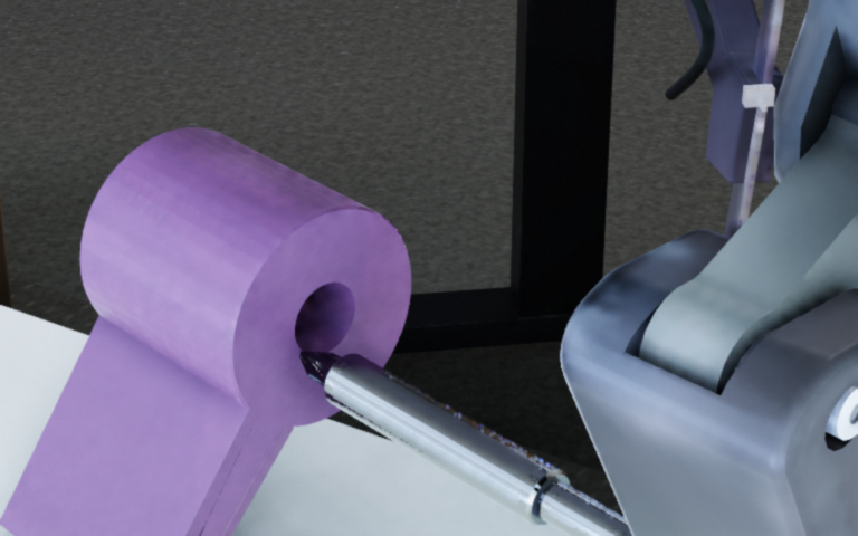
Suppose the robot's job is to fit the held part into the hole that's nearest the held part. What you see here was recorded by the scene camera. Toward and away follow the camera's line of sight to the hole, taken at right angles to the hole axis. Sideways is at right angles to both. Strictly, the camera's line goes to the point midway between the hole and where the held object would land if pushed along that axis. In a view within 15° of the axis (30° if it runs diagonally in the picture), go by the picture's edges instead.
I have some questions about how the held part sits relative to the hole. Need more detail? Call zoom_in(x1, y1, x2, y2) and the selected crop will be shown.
zoom_in(160, 200, 400, 440)
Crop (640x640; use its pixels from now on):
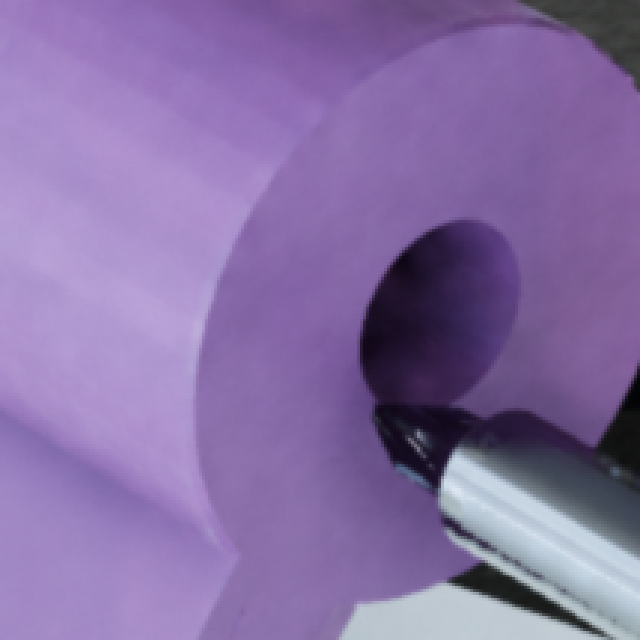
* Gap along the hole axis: 0.7 mm
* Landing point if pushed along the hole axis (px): [370, 404]

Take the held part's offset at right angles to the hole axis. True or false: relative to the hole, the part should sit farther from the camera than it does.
True

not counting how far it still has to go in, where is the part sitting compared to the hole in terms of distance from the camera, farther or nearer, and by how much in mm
nearer, 1.7 mm
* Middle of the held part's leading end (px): [377, 408]
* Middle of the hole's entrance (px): [440, 318]

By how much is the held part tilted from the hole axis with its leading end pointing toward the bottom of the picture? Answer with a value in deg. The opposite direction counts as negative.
0

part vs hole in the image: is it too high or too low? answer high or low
low

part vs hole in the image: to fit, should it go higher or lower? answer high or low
high
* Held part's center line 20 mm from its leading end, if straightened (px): [585, 531]
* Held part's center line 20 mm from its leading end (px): [586, 531]
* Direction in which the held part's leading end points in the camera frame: [-0.68, -0.35, 0.64]
